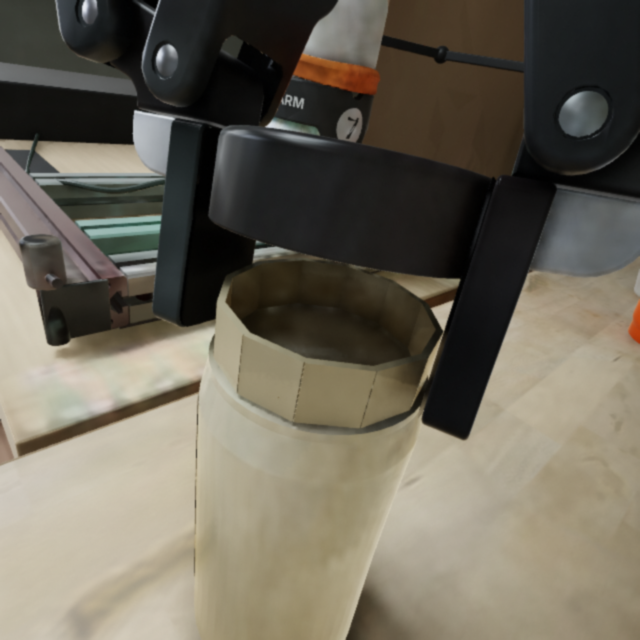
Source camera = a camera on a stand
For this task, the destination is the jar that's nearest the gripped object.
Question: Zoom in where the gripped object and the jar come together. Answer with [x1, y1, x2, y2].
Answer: [180, 100, 570, 490]
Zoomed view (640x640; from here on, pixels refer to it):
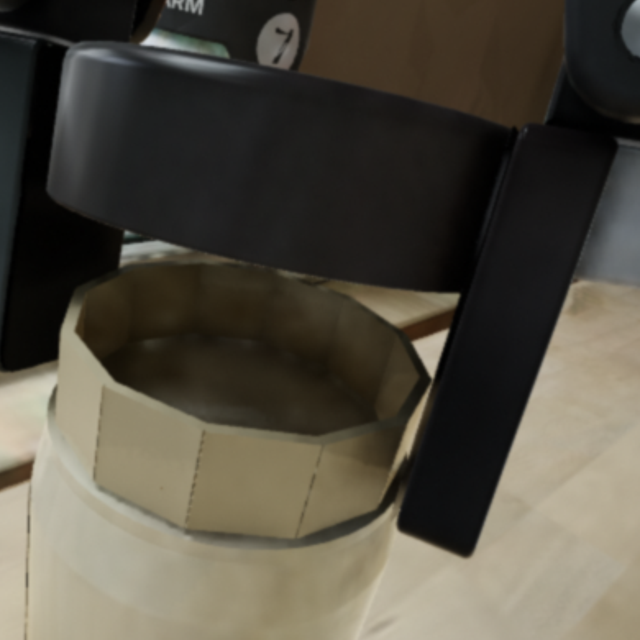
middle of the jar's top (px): (247, 332)
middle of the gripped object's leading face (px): (269, 236)
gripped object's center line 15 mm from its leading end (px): (300, 97)
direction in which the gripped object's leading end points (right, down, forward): [-0.21, 0.94, 0.28]
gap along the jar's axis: 11.2 mm
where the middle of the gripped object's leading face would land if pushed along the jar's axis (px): (250, 325)
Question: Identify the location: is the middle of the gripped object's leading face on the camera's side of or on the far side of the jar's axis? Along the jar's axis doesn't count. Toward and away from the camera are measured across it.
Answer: far side
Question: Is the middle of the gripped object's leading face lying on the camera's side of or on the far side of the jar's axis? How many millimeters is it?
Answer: far side, 2.1 mm
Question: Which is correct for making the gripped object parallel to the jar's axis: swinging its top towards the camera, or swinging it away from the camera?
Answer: towards
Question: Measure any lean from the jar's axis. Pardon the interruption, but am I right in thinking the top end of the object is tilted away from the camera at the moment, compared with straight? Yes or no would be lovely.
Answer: Yes
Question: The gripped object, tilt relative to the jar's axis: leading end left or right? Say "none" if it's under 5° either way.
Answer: none
